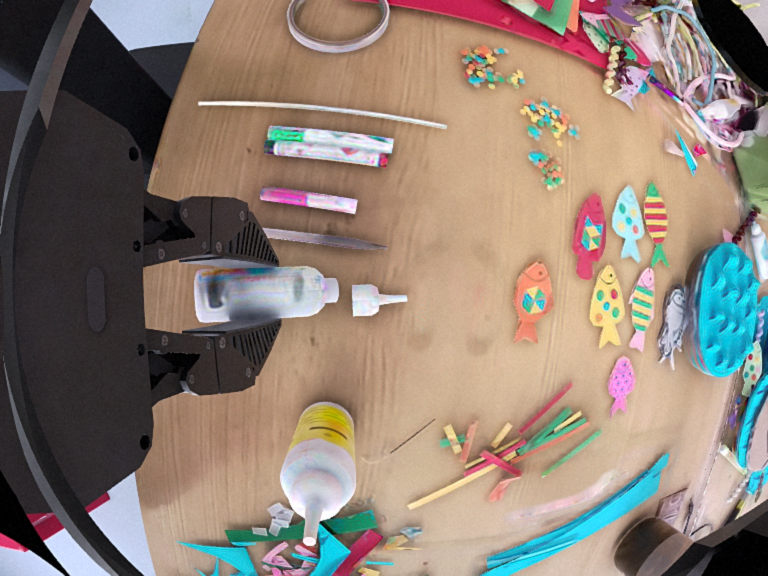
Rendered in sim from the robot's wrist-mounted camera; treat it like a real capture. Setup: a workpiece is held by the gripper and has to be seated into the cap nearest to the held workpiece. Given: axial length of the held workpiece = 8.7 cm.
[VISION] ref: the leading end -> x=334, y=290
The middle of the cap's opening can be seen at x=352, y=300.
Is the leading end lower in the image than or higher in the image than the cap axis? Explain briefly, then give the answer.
Leading end at x=334, y=290, cap at x=352, y=300
Gap along the axis ≈ 11.0 mm
Pushed straight in, it lands at x=352, y=289
Its miss has a component of 11.4 px toward the top of the picture
Scale that way ≈ 1.57 px/mm
Offset = 11.4 / 1.57 = 7.3 mm
So: higher
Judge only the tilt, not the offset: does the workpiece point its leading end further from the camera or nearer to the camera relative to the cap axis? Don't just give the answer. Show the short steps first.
If it were straight, the workpiece would be seen about 92° from end-on
It's seen about 72° from end-on
Its tail end leans 92 - 72 = 20° nearer to the camera, so its leading end points further from the camera
So: further
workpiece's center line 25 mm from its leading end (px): x=296, y=291
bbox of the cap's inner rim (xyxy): [351, 287, 353, 313]
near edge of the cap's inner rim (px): x=352, y=300
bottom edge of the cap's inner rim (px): x=353, y=313
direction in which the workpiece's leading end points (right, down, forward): [0.90, -0.04, 0.44]
